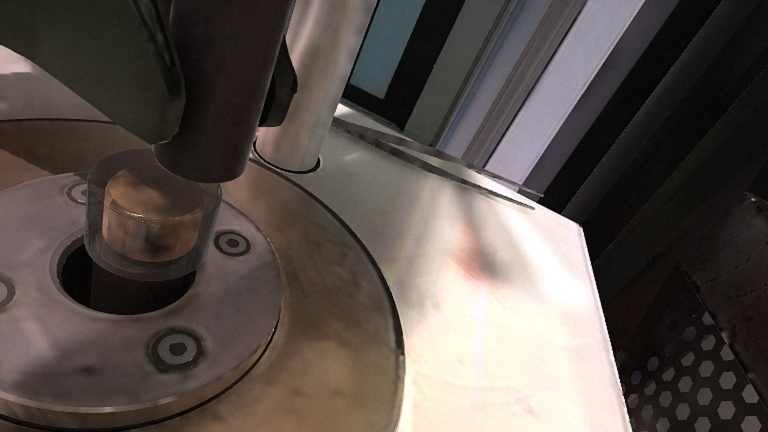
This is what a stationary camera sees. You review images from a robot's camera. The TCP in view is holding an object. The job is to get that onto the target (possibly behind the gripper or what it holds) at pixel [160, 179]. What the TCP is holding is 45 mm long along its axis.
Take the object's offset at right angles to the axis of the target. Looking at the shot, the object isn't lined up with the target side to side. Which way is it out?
Right

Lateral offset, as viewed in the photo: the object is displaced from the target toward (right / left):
Right

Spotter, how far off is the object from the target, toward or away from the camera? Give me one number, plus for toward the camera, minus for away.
-2 mm

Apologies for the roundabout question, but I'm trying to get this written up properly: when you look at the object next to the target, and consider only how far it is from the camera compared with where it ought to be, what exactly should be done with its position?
Move it closer to the camera

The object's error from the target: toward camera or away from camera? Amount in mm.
Away from camera, 2 mm.
